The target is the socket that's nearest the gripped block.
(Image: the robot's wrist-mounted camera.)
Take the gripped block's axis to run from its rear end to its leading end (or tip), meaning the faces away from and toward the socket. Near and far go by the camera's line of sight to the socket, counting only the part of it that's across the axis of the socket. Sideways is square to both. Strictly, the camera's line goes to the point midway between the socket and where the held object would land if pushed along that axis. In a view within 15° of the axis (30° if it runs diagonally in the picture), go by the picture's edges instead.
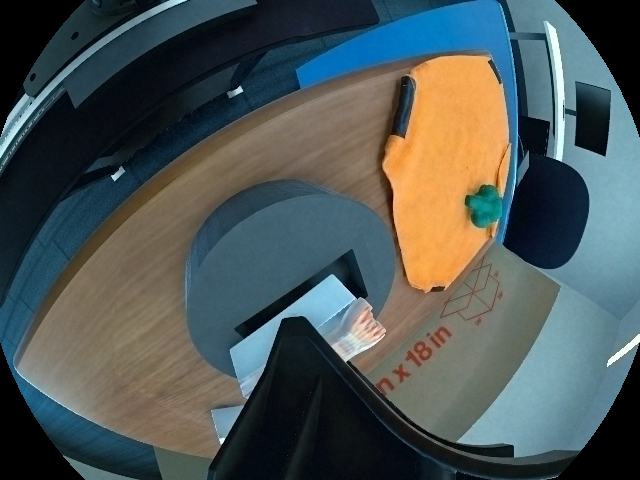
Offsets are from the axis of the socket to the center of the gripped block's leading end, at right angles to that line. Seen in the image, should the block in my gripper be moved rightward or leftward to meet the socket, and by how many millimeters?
Rightward, 11.5 mm
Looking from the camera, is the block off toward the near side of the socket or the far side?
Far side
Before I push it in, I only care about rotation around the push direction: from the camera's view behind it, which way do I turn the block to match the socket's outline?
Clockwise
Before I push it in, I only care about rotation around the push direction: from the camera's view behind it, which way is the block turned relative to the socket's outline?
Counterclockwise
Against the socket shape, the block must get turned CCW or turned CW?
CW
